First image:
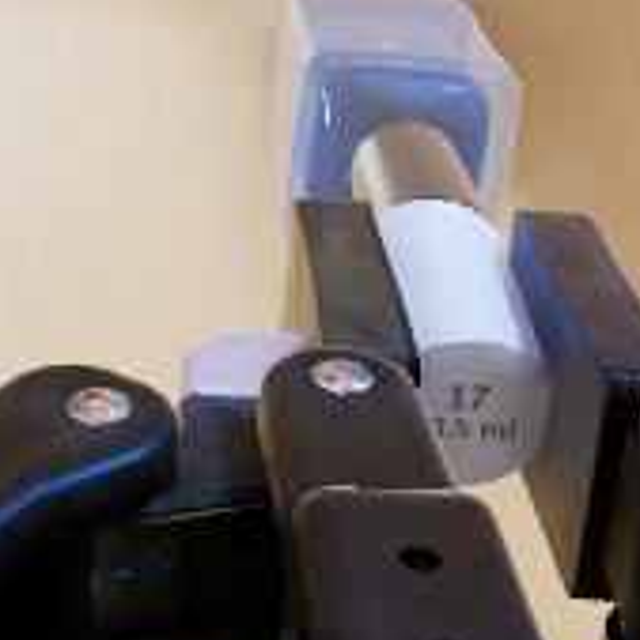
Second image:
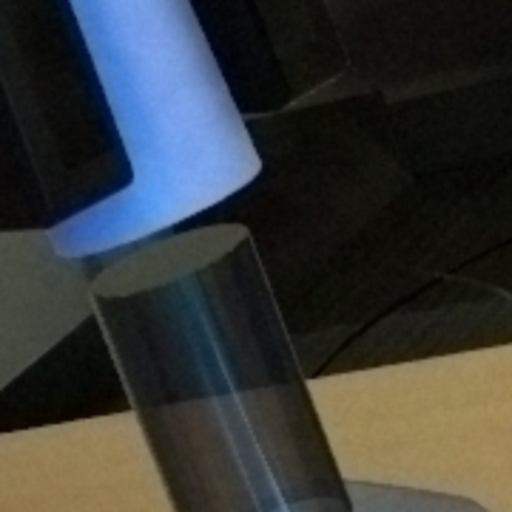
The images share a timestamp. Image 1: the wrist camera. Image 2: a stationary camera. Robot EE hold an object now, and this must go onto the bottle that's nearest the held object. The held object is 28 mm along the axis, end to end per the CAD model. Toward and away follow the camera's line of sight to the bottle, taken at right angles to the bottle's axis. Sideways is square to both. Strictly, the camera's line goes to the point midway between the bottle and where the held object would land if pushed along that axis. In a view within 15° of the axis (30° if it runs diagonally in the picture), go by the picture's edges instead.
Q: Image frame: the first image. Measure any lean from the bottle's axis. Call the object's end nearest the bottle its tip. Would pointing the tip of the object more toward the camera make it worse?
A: Yes

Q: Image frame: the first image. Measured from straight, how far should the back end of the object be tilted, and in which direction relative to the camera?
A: 4°, toward the camera

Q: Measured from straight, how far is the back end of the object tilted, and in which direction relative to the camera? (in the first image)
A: 4°, away from the camera

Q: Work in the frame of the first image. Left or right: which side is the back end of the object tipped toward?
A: Left

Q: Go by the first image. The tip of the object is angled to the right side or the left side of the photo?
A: It is angled to the right side.

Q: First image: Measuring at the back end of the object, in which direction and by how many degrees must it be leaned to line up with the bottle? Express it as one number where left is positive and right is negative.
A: -2°

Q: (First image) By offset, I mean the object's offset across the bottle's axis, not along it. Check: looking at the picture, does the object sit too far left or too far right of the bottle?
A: Too far left

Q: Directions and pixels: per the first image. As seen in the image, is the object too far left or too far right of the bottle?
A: Too far left

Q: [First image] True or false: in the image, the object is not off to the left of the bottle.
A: False
